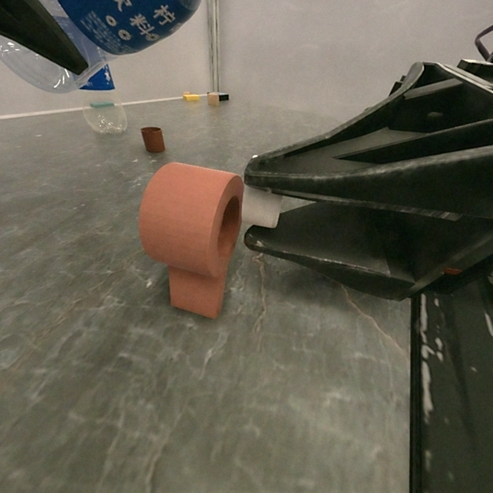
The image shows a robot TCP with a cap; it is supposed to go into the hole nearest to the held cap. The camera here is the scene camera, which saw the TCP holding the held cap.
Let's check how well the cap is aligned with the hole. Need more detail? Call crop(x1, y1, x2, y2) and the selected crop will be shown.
crop(100, 40, 390, 330)
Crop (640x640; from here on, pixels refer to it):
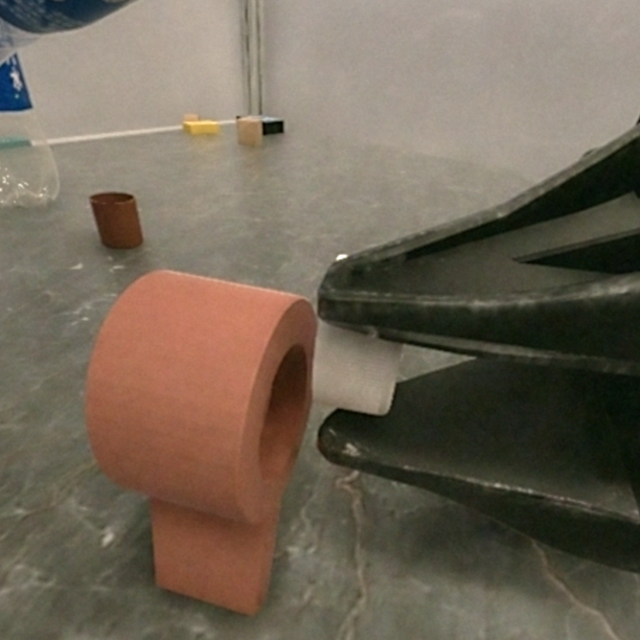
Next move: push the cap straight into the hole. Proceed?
Not yet. Swing the cap's back end 3 degrees closer to the camera, pivoting on its leading end. Shift the cap 19.2 mm down in the image and 0.7 mm farther from the camera. Then guide it straight in.
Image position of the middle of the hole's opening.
[285, 414]
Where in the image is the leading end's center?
[329, 333]
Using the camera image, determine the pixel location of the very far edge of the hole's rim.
[302, 412]
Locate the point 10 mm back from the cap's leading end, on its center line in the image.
[375, 341]
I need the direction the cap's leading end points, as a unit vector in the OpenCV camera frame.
[-0.97, -0.20, 0.11]
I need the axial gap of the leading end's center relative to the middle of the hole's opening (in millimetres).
6.0
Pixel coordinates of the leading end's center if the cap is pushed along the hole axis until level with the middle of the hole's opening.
[302, 327]
